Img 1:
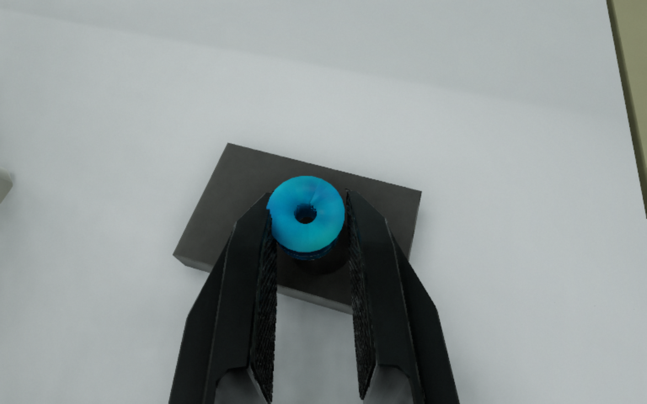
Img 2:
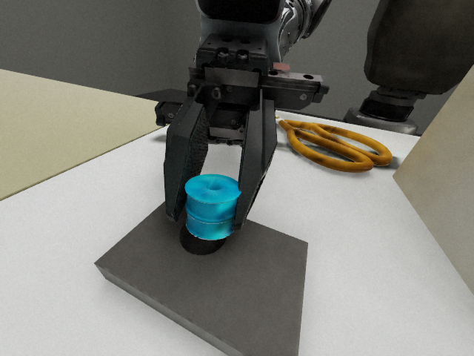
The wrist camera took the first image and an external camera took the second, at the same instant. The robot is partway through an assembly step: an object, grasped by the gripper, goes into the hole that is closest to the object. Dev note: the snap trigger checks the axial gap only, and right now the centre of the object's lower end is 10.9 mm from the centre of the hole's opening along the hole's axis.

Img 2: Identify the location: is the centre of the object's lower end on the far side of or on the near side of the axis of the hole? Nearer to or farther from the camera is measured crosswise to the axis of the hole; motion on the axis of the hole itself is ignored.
Near side
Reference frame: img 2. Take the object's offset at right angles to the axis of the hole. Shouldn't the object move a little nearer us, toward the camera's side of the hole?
No
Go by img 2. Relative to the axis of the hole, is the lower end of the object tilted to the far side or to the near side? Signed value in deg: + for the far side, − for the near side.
-9
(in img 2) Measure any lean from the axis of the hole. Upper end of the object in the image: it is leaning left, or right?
right
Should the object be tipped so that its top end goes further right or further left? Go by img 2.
left
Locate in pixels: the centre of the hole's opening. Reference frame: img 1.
x=320, y=243
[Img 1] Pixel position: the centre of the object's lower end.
x=307, y=226
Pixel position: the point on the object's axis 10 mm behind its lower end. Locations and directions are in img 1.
x=306, y=218
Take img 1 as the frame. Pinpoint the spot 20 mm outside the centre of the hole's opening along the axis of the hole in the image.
x=320, y=218
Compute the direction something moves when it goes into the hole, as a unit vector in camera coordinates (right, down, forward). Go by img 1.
[-0.01, 0.44, 0.90]
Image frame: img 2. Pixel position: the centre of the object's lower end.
x=211, y=220
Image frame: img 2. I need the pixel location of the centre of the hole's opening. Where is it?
x=203, y=232
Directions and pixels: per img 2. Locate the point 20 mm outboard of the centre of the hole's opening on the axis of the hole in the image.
x=202, y=200
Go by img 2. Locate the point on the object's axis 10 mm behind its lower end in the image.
x=213, y=200
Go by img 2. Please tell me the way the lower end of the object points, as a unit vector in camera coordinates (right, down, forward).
[-0.11, 0.89, 0.44]
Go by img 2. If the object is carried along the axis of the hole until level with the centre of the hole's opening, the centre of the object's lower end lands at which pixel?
x=211, y=237
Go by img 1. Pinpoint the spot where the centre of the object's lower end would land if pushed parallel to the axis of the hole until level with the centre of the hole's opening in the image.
x=308, y=238
